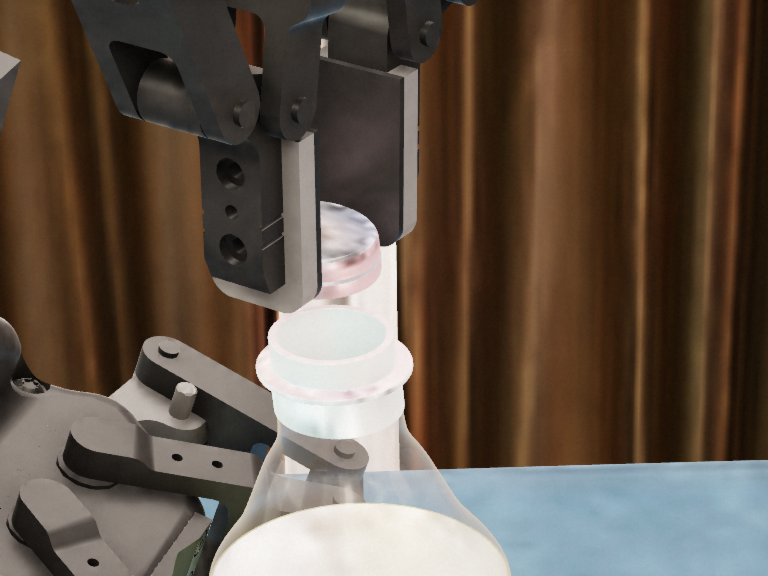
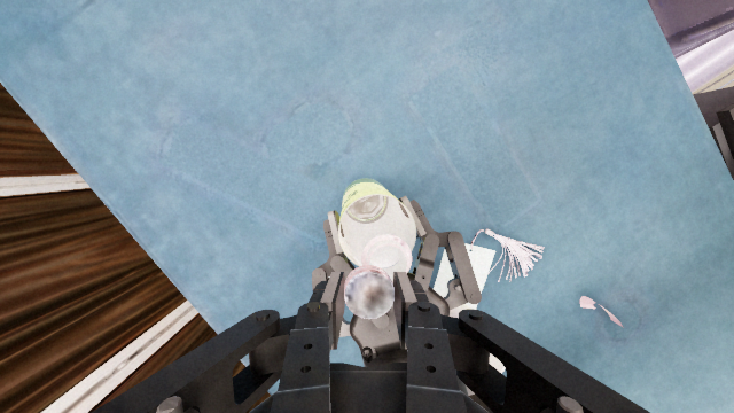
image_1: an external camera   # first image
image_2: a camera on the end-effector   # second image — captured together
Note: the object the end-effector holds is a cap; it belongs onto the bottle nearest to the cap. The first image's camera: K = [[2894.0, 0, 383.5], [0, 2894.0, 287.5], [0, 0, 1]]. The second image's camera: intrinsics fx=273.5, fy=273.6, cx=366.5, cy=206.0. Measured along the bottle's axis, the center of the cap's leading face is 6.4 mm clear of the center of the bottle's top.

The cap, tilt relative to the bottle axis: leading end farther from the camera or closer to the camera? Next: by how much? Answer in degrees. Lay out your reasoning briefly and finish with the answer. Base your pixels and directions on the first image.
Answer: Leading end at (310, 265)
10 mm back along its center line: (313, 221)
If it were straight, that would be at (309, 220)
The difference has a component of 0.7 px closer to the camera
At about 2.24 px/mm, that's 0.7 / 2.24 = 0.3 mm
Its tail end leans asin(0.3 / 10) = 2° that way, so its leading end points farther from the camera
Final answer: farther, 2 degrees
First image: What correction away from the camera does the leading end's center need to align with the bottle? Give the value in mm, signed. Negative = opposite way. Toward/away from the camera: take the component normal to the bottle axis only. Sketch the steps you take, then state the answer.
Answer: The first image: leading end at (310, 265), bottle at (330, 332)
The second image: leading end at (368, 289), bottle at (388, 263)
Let g be the gap along the axis, d the offset away from the first image's camera, and s the offset to the right in the first image
s ≈ -3.5 mm
In the first image it looks 13.6 mm out along the axis: 0.88 g + 0.48 d = 13.6
In the second image it looks -14.1 mm across the axis (right is positive): -0.92 d - 0.38 s = -14.1
Solving: g = 6.3 mm, d = 16.8 mm
Final answer: -16.8
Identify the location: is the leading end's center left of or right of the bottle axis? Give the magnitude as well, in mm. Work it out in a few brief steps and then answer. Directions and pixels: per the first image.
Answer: Leading end at (310, 265), bottle at (330, 332)
Gap along the axis ≈ 6.4 mm
Pushed straight on, it lands at (311, 293)
Its miss has a component of 17.8 px left
Scale that way ≈ 5.04 px/mm
Offset = 17.8 / 5.04 = 3.5 mm
Final answer: left, 3.5 mm
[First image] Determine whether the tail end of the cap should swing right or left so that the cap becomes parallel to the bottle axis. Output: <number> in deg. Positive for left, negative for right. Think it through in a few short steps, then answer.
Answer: Leading end at (310, 265)
10 mm back along its center line: (313, 221)
If it were straight, that would be at (309, 220)
The difference has a component of 3.7 px right
At about 5.04 px/mm, that's 3.7 / 5.04 = 0.7 mm
Its tail end leans asin(0.7 / 10) = 4° that way, so its leading end points left
Final answer: 4
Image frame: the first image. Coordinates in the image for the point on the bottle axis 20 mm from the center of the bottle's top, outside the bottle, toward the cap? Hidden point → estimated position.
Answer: (328, 241)
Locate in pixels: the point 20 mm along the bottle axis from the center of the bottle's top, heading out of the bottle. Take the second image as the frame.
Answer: (391, 278)
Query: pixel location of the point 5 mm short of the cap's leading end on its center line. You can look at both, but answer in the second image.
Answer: (368, 292)
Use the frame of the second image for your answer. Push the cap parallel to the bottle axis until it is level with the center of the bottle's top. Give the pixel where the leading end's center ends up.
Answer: (368, 284)
